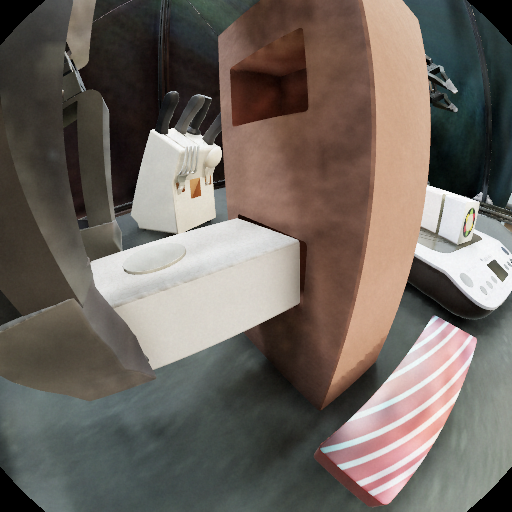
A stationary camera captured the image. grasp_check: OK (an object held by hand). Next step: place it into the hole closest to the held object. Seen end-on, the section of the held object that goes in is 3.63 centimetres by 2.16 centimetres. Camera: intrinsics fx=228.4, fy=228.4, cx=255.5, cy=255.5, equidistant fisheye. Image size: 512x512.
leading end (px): [266, 255]
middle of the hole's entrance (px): [266, 258]
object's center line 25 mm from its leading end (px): [199, 279]
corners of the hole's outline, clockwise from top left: [237, 213], [307, 243], [301, 313], [241, 267]
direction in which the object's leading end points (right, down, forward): [0.84, -0.29, 0.45]
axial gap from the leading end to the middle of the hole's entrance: 1 mm
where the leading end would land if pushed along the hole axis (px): [269, 254]
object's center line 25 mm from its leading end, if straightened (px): [199, 277]
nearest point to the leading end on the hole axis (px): [263, 259]

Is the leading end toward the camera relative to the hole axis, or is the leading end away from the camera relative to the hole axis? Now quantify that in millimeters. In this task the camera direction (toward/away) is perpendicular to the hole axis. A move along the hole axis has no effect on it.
toward, 3 mm

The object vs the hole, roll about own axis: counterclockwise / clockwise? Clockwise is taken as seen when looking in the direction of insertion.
counterclockwise

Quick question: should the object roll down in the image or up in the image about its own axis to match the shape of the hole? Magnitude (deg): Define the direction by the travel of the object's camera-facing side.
down, 3 deg

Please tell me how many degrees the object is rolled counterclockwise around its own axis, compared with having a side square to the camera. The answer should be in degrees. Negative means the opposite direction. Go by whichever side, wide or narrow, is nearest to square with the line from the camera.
-28
